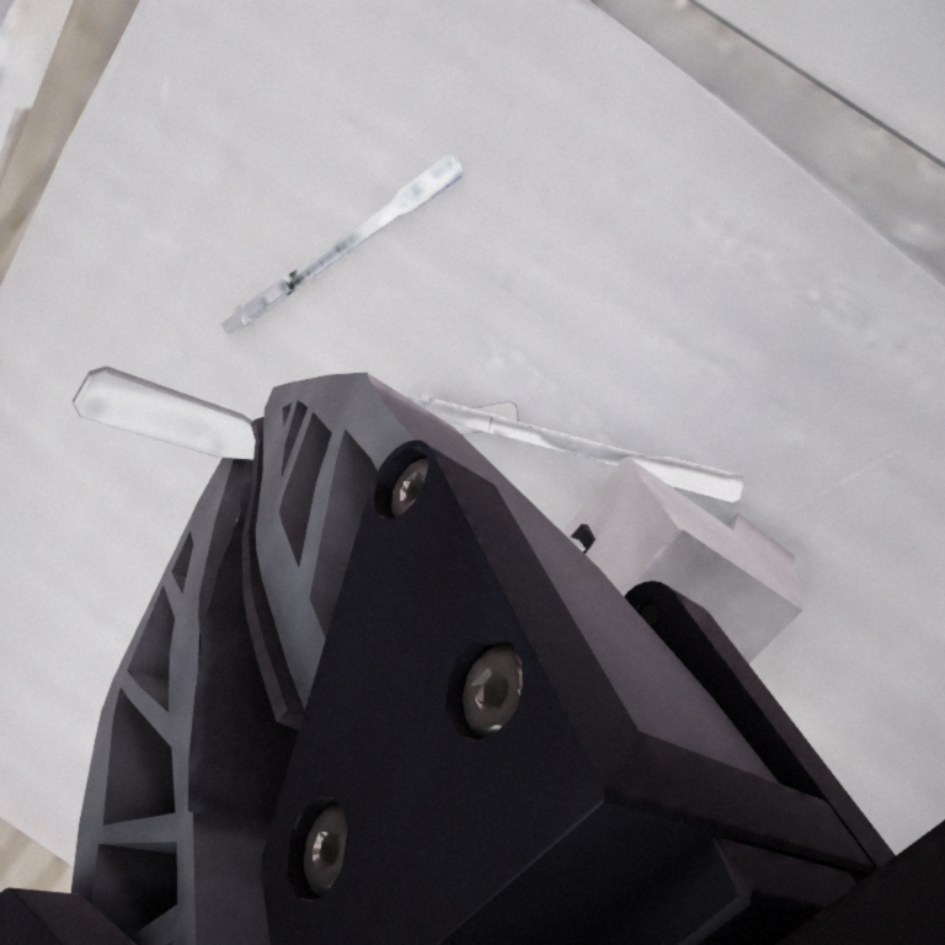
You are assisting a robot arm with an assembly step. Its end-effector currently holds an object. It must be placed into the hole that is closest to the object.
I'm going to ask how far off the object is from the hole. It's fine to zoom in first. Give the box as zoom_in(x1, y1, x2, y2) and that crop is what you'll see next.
zoom_in(500, 460, 640, 600)
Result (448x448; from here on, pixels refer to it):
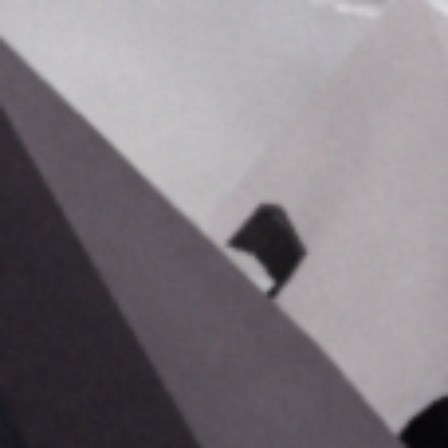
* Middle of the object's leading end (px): x=246, y=289
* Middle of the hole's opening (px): x=229, y=292
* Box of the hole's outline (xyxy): [169, 210, 300, 379]
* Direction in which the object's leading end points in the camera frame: [0.68, 0.26, 0.69]
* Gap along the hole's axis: 2.9 mm
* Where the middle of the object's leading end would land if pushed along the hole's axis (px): x=278, y=309

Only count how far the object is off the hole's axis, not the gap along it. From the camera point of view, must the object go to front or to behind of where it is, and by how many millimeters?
To behind, 6.4 mm

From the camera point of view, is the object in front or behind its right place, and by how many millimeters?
In front, 6.4 mm

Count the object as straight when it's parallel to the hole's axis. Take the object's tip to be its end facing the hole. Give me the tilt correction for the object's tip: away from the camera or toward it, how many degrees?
Toward the camera, 22°

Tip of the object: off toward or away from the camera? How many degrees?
Away, 22°

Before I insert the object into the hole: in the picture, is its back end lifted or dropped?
Dropped

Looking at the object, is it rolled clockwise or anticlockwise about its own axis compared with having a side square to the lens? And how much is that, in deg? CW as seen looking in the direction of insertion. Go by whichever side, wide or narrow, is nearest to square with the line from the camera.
Clockwise, 30°
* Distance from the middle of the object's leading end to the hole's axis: 6.5 mm
